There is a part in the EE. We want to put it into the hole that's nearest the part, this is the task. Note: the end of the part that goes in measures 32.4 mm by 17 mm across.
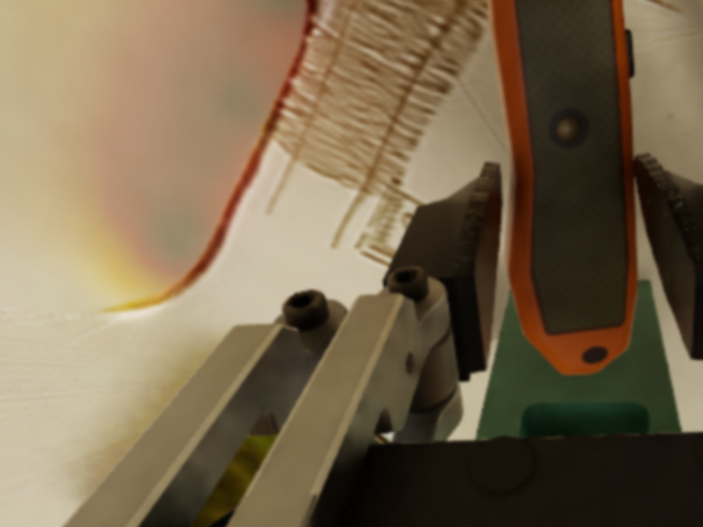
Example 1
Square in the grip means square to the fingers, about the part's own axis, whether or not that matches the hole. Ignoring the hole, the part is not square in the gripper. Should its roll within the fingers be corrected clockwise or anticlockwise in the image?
Clockwise

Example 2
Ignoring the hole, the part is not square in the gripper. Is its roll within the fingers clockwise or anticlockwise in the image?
Anticlockwise

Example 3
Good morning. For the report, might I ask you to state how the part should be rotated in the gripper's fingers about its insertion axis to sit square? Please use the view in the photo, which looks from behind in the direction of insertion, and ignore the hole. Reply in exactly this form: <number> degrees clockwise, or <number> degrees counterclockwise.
10 degrees clockwise

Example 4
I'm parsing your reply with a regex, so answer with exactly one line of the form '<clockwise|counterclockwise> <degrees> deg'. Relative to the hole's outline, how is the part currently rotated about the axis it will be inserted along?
counterclockwise 15 deg

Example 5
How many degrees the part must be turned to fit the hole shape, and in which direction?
15° clockwise

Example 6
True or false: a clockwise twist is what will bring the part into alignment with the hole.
True

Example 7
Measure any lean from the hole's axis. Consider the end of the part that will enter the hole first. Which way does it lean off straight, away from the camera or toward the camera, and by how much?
Toward the camera, 2°

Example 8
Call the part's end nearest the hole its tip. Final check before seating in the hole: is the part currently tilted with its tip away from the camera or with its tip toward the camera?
It is tilted with its tip 2° toward the camera.

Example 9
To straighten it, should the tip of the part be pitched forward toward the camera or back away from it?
The tip should be pitched back away from the camera.

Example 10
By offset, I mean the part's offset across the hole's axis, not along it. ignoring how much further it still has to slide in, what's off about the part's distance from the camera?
it's too far
